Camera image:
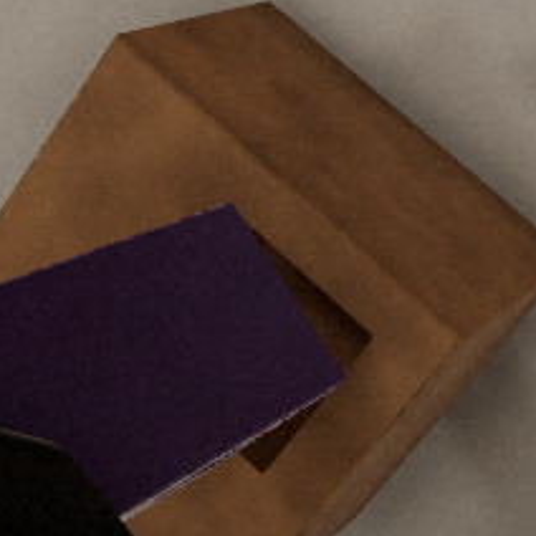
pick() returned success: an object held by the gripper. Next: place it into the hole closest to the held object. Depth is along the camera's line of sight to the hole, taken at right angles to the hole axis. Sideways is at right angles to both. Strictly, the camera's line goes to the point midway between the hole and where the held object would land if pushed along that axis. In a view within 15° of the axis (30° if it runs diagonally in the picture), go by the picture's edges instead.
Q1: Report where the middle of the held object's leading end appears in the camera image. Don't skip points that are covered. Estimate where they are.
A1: (221,337)
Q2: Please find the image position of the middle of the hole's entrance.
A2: (243,339)
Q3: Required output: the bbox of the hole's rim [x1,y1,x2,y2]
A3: [122, 202, 374, 475]
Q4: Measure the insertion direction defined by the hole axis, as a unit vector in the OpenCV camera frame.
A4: [0.50, -0.14, 0.85]
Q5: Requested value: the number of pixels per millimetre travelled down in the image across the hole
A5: 9.5
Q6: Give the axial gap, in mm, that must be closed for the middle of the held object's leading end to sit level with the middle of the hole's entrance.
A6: 16.8 mm
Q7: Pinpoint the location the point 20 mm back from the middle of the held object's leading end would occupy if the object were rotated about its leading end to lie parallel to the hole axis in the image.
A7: (123,391)
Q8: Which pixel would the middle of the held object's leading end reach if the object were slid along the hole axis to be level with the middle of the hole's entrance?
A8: (291,299)
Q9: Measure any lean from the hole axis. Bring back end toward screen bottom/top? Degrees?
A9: Toward screen bottom, 2°
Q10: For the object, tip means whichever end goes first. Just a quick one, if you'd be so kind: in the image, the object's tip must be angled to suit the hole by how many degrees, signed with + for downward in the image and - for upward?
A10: -2°
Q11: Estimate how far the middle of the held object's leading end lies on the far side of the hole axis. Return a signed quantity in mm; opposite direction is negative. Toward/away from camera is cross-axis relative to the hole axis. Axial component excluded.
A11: -7.3
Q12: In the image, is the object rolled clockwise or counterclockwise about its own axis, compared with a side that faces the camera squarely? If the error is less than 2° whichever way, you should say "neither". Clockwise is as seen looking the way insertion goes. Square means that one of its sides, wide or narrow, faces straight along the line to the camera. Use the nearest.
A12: Counterclockwise
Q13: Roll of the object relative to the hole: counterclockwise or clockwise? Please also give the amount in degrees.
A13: Clockwise, 16°
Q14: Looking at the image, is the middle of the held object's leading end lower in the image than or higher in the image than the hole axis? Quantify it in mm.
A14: Higher, 1.3 mm
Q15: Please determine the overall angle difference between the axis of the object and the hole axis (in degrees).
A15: 2°
